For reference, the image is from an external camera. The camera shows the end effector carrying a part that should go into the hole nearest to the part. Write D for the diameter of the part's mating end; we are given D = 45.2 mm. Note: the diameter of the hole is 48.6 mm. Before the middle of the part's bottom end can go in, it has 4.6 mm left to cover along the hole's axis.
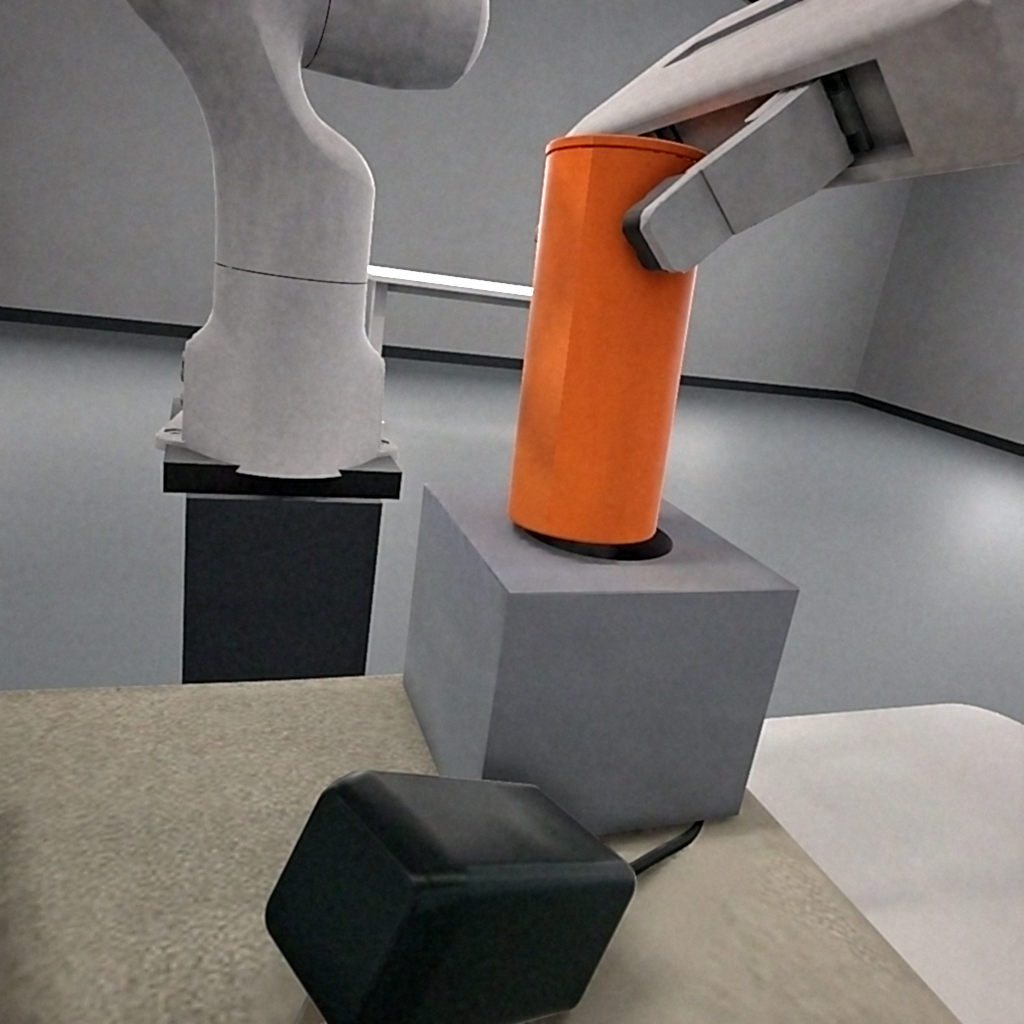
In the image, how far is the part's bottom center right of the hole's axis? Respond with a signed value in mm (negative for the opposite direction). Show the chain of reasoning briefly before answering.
Bottom at [580, 522], hole at [595, 531]
Gap along the axis ≈ 4.6 mm
Pushed straight in, it lands at [578, 536]
Its miss has a component of 15.7 px left
Scale that way ≈ 3.22 px/mm
Offset = 15.7 / 3.22 = 4.9 mm
So: -4.9
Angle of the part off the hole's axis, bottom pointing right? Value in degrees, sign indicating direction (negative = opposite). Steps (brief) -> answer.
Bottom at [580, 522]
50 mm back along its center line: [602, 357]
If it were straight, that would be at [611, 359]
The difference has a component of 8.6 px left
At about 3.48 px/mm, that's 8.6 / 3.48 = 2.5 mm
Its upper end leans asin(2.5 / 50) = 3° that way, so its bottom points right
So: 3
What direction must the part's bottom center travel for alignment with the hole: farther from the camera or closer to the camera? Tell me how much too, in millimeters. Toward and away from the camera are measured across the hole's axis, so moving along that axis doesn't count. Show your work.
Bottom at [580, 522], hole at [595, 531]
Gap along the axis ≈ 4.6 mm
Pushed straight in, it lands at [578, 536]
Its miss has a component of 8.3 px closer to the camera
Scale that way ≈ 1.04 px/mm
Offset = 8.3 / 1.04 = 8.0 mm
So: 8.0 mm farther
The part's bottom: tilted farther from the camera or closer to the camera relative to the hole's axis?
Closer
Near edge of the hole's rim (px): [590, 558]
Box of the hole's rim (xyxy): [517, 504, 672, 562]
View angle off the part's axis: 76°
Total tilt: 5°
